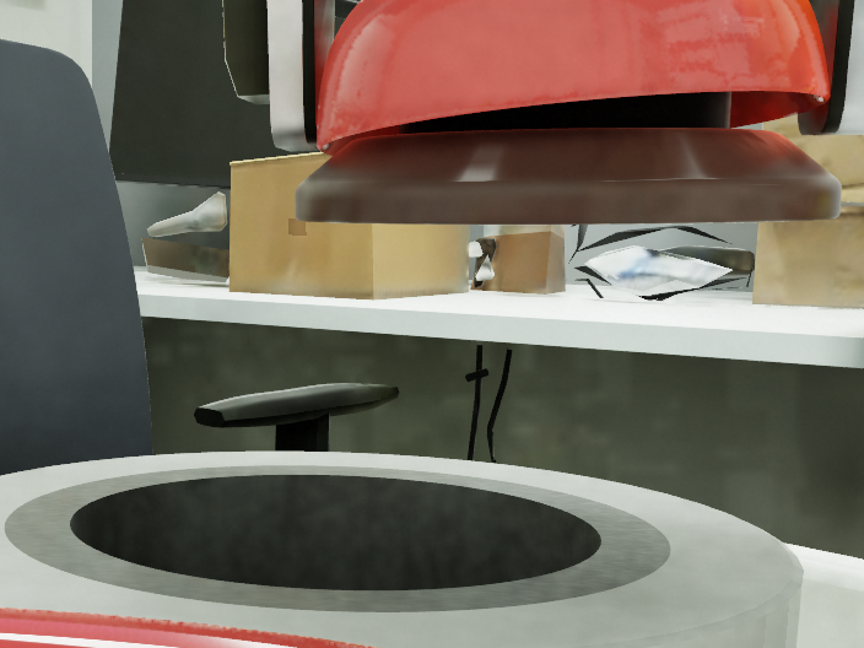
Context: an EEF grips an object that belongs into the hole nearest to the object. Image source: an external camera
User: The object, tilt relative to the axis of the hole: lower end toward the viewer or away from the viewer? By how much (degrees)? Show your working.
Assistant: Lower end at [555, 218]
20 mm back along its center line: [561, 68]
If it were straight, that would be at [564, 68]
The difference has a component of 0.5 px toward the viewer
At about 1.02 px/mm, that's 0.5 / 1.02 = 0.5 mm
Its rear end leans asin(0.5 / 20) = 1° that way, so its lower end points away from the viewer
Final answer: away, 1°
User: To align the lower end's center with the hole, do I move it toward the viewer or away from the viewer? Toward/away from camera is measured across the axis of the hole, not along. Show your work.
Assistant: Lower end at [555, 218], hole at [332, 521]
Gap along the axis ≈ 43.4 mm
Pushed straight in, it lands at [537, 524]
Its miss has a component of 7.3 px away from the viewer
Scale that way ≈ 1.46 px/mm
Offset = 7.3 / 1.46 = 5.0 mm
Final answer: toward
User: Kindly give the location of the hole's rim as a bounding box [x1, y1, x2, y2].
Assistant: [71, 474, 600, 590]
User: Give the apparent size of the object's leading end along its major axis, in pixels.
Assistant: 543 px
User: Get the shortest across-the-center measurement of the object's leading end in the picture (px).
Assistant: 13 px
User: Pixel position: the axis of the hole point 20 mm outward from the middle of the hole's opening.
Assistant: [336, 383]
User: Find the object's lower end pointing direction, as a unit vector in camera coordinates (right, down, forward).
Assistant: [0.01, 0.98, 0.20]
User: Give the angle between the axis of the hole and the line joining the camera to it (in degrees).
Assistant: 78°
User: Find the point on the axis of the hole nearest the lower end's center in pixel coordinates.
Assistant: [341, 214]
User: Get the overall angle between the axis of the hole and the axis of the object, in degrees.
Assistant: 2°
